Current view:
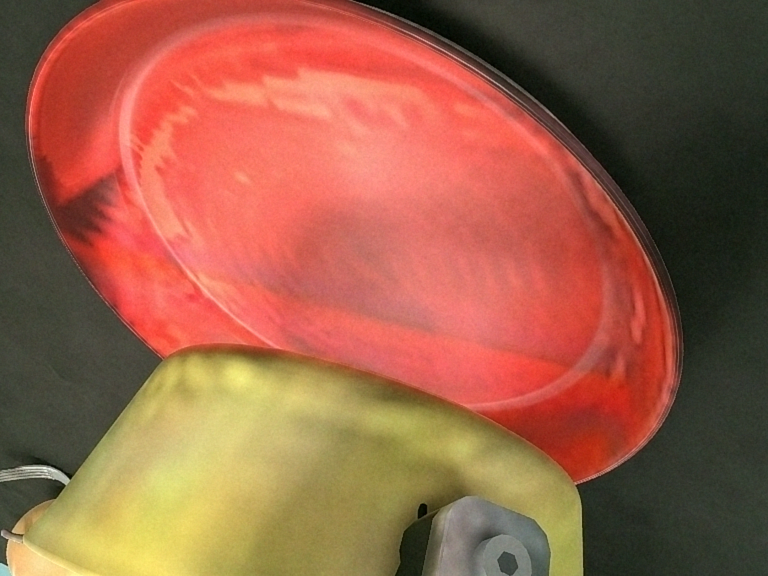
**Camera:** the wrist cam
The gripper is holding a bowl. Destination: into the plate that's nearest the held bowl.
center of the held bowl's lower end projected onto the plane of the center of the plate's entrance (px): (425,307)
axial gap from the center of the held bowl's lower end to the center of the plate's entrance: 35.0 mm
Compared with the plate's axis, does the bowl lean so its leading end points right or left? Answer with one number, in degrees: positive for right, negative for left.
-8
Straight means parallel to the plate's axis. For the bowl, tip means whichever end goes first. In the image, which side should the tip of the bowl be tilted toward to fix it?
Right
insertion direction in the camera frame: [0.37, -0.71, 0.59]
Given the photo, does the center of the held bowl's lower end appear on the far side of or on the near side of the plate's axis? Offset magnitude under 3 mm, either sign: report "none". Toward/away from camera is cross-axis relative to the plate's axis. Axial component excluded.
near side
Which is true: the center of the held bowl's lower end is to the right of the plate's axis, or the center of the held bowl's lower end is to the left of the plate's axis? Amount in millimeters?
right, 24.3 mm
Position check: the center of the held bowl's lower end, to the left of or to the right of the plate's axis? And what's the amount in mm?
right, 24.3 mm
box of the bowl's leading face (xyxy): [194, 336, 561, 481]
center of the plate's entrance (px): (325,305)
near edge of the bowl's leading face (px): (420,381)
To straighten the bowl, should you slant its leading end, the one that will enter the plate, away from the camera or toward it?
away
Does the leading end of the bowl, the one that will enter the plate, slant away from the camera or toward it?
toward
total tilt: 17°
